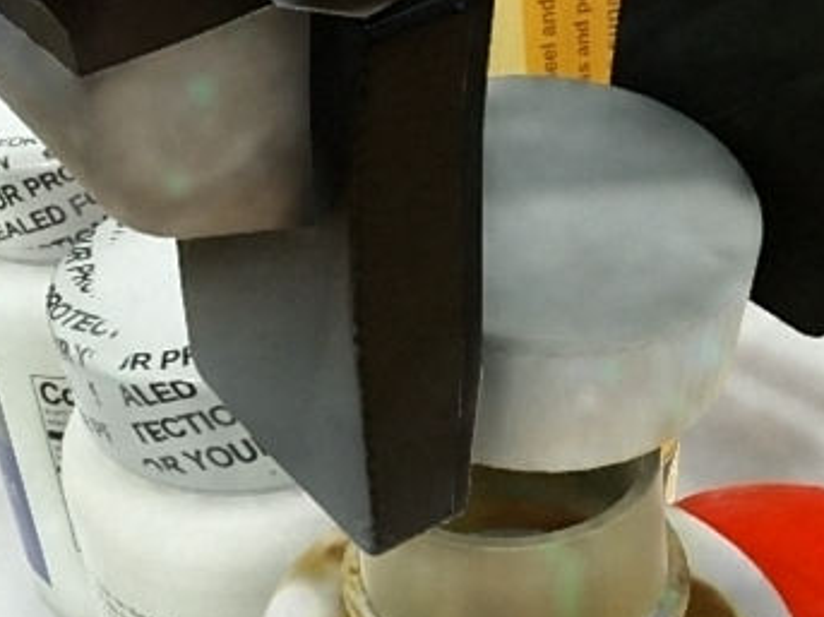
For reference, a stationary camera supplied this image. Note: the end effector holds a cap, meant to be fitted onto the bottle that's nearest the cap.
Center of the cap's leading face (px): (518, 321)
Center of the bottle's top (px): (502, 445)
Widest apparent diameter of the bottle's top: 312 px
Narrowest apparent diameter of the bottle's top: 186 px
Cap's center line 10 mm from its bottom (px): (536, 210)
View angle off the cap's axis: 45°
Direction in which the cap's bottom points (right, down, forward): [0.11, 0.70, 0.71]
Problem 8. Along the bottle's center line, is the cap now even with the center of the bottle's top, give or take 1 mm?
No
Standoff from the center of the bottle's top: 10.3 mm
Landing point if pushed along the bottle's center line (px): (524, 439)
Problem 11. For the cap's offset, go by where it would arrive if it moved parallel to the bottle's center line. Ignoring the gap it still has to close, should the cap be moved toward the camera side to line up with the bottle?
Yes
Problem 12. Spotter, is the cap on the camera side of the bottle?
No
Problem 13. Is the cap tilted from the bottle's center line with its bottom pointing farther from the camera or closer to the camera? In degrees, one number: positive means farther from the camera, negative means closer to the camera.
11
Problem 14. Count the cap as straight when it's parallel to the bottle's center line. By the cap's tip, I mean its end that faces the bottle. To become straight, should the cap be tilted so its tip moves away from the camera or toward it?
It should be tilted so its tip moves toward the camera.
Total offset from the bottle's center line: 1.7 mm
